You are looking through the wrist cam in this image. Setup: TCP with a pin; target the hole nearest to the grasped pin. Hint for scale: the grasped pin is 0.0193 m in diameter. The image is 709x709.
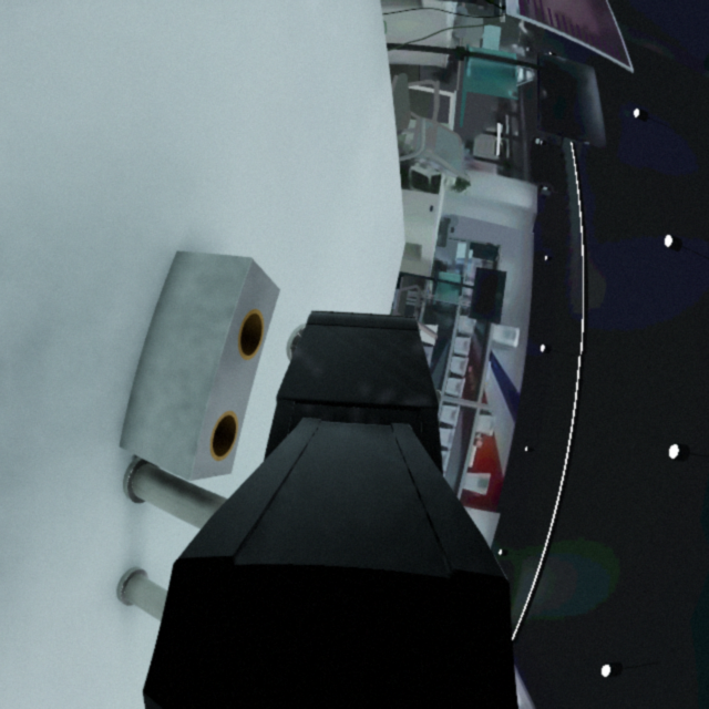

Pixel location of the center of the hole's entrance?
[251, 334]

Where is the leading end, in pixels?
[303, 343]

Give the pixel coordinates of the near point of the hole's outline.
[241, 332]

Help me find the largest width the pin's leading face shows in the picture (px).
45 px

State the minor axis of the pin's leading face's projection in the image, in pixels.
31 px

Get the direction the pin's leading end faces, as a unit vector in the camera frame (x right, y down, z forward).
[-0.73, -0.35, 0.59]

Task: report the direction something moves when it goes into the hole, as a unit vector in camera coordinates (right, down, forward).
[-0.96, -0.20, 0.20]

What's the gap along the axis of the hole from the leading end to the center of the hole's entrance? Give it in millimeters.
30.2 mm

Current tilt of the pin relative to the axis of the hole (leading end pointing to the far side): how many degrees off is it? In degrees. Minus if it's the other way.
+25.8

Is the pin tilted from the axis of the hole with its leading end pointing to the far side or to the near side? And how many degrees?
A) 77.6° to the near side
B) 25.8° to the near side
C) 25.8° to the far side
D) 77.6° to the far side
C

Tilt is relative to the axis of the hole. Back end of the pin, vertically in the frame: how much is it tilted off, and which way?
11.1°, down

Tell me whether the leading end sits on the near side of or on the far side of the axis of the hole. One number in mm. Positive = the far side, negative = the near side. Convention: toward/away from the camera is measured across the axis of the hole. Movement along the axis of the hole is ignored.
-8.7

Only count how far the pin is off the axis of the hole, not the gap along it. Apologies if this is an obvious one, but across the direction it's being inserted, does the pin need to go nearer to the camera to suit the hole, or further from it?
further
